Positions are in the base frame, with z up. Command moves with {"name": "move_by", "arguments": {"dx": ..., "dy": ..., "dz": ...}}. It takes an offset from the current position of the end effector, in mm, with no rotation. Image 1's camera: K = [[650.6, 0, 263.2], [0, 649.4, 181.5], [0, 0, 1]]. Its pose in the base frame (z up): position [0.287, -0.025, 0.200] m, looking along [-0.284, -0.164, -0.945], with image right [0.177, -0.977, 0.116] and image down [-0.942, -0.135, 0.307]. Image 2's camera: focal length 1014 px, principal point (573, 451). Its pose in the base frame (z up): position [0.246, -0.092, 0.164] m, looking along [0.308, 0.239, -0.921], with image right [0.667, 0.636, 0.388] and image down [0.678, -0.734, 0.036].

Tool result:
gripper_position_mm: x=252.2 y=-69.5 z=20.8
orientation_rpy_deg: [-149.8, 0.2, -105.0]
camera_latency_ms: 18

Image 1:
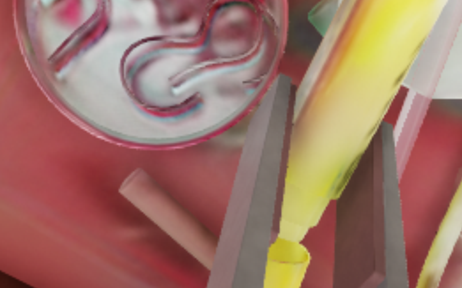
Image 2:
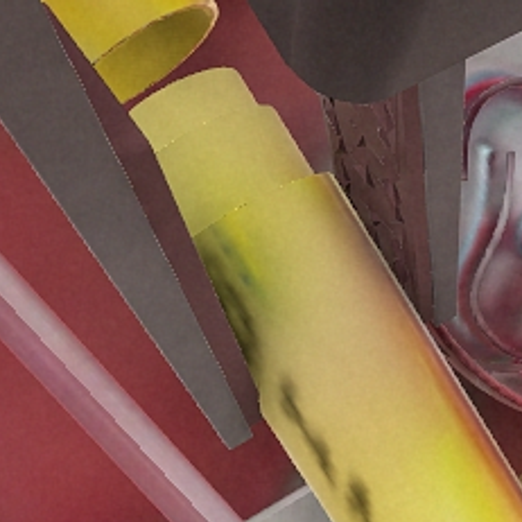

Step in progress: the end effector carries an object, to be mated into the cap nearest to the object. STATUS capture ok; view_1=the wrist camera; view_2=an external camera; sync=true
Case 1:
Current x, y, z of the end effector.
x=252.2 y=-69.5 z=20.8
